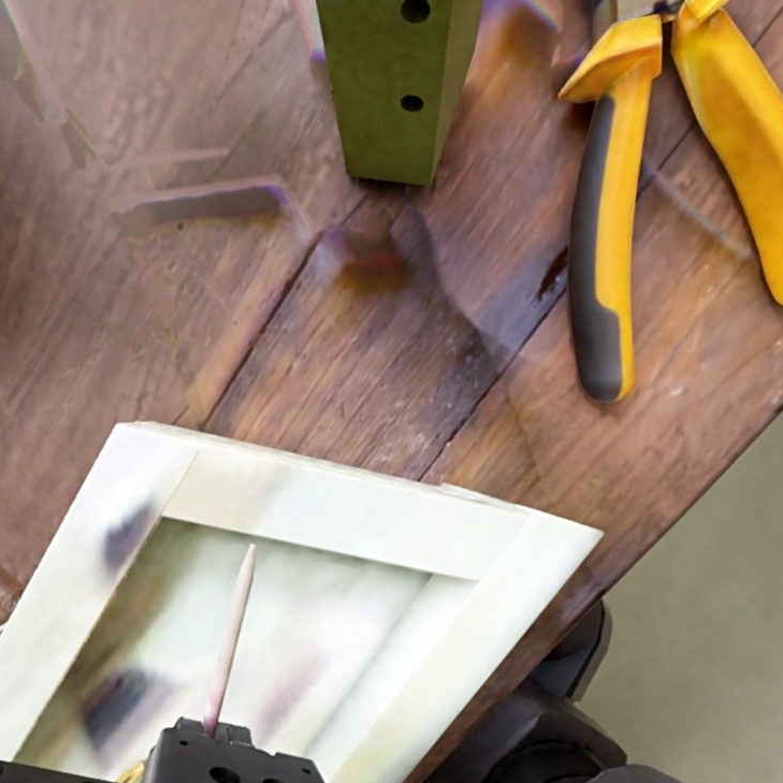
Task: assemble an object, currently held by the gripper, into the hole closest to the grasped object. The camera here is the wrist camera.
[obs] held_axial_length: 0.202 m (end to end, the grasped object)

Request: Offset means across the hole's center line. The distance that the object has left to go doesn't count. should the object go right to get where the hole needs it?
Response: yes
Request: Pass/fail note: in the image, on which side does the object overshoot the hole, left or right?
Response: Left
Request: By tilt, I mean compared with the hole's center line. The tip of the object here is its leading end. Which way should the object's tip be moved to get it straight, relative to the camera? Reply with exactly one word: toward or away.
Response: toward
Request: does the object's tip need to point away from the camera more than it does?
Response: no
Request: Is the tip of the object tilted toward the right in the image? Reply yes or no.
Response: no
